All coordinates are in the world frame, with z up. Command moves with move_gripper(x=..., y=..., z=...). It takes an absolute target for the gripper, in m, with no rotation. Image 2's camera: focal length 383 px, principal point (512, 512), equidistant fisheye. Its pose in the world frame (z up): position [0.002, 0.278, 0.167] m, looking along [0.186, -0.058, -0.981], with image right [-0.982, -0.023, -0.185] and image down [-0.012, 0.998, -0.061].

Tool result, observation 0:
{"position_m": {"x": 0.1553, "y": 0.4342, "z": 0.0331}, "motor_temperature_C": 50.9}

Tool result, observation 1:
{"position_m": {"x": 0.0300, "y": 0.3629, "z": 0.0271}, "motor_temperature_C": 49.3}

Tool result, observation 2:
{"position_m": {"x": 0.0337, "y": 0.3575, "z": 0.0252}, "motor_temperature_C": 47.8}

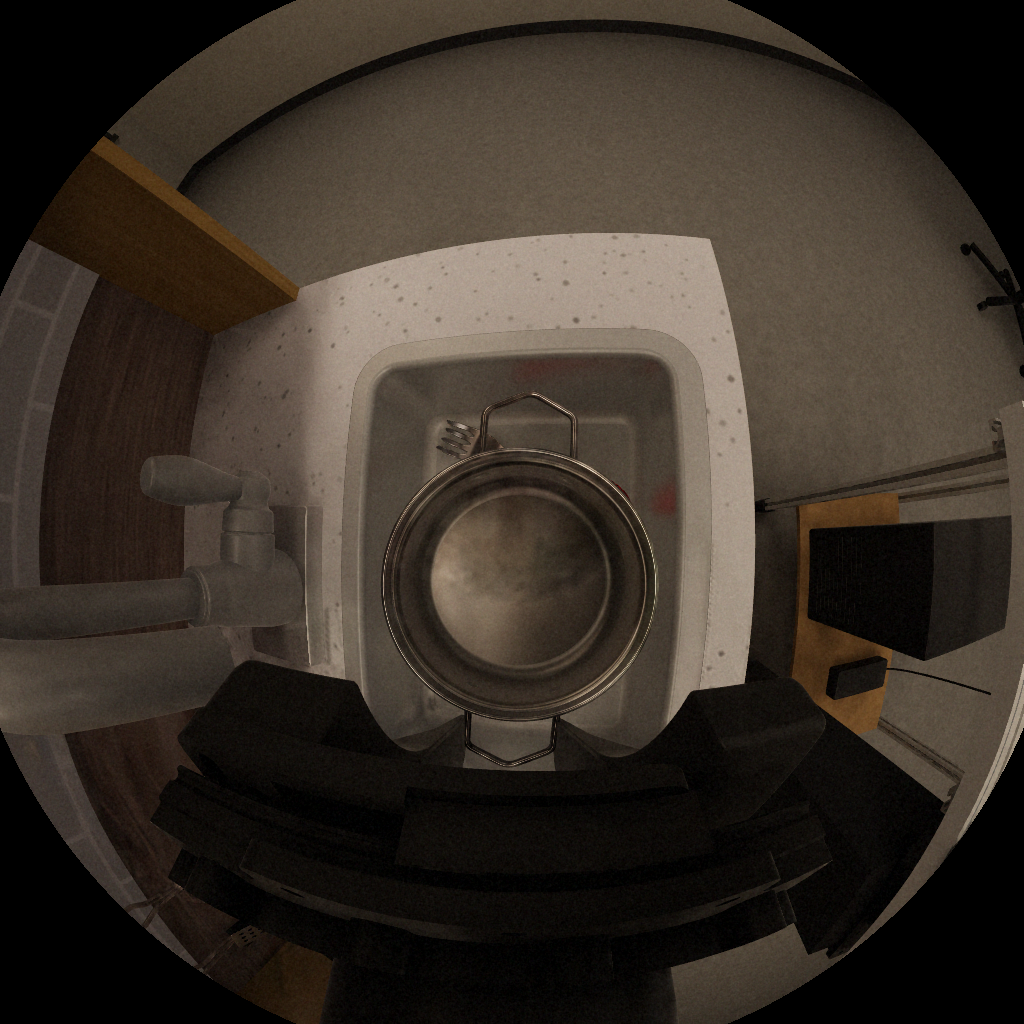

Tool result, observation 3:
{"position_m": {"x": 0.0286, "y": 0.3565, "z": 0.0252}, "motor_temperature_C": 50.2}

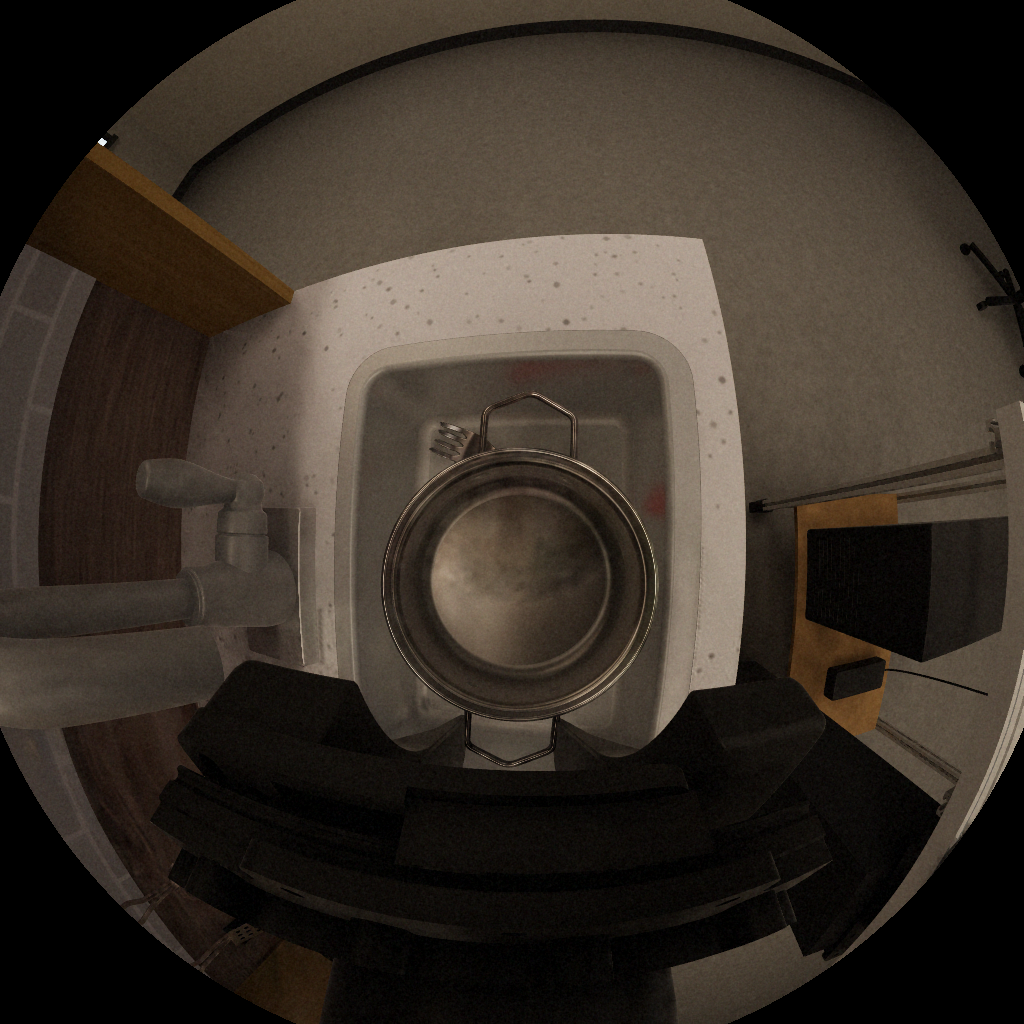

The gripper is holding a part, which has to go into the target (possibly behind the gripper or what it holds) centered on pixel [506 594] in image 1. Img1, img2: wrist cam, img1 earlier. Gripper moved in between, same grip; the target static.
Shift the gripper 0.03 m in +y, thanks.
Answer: move_gripper(x=0.0286, y=0.3865, z=0.0252)
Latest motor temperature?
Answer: 50.2 C
